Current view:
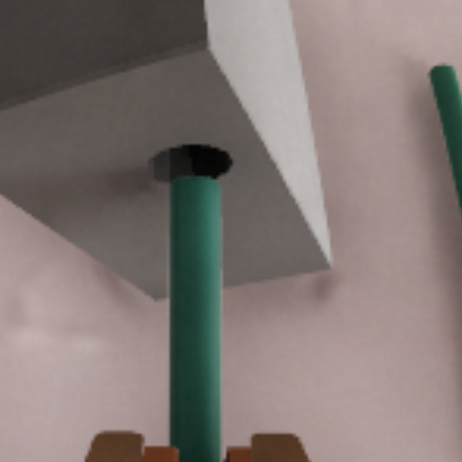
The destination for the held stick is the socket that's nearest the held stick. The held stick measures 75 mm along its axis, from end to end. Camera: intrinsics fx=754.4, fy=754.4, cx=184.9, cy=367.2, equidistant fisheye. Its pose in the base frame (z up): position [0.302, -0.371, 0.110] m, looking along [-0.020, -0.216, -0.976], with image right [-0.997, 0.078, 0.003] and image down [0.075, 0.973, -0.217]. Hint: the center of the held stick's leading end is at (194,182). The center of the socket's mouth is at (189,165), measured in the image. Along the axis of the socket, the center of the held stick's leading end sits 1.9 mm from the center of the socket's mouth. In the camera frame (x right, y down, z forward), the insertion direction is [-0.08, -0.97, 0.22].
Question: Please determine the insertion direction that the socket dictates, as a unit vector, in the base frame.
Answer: [0.00, -1.00, 0.00]
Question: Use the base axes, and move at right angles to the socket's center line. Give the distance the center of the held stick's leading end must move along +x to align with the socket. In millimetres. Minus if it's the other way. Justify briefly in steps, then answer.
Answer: Move right ≈ -0.4 mm, along [-1.00, 0.00, 0.05]
Move to the far side ≈ 0.0 mm, along [-0.05, 0.00, -1.00]
x: -0.4 × -1.0 + 0.0 × -0.05 = 0.4 mm
Answer: 0.4
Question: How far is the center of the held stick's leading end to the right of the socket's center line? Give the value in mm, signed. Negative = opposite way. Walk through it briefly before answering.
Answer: Leading end at (194,182), socket at (189,165)
Gap along the axis ≈ 1.9 mm
Pushed straight in, it lands at (193,165)
Its miss has a component of 4.0 px right
Scale that way ≈ 10.14 px/mm
Offset = 4.0 / 10.14 = 0.4 mm
Answer: 0.4
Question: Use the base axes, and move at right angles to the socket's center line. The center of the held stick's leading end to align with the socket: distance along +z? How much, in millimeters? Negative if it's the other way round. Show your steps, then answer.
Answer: Move right ≈ -0.4 mm, along [-1.00, 0.00, 0.05]
Move to the far side ≈ 0.0 mm, along [-0.05, 0.00, -1.00]
z: -0.4 × 0.05 + 0.0 × -1.0 = 0.0 mm
Answer: 0.0
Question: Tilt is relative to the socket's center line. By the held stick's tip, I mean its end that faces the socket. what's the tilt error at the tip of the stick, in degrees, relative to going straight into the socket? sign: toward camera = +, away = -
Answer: +8°
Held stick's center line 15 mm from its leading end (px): (194,334)
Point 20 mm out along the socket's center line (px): (206,362)
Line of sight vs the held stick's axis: 71°
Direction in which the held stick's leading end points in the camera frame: [0.00, -1.00, 0.08]
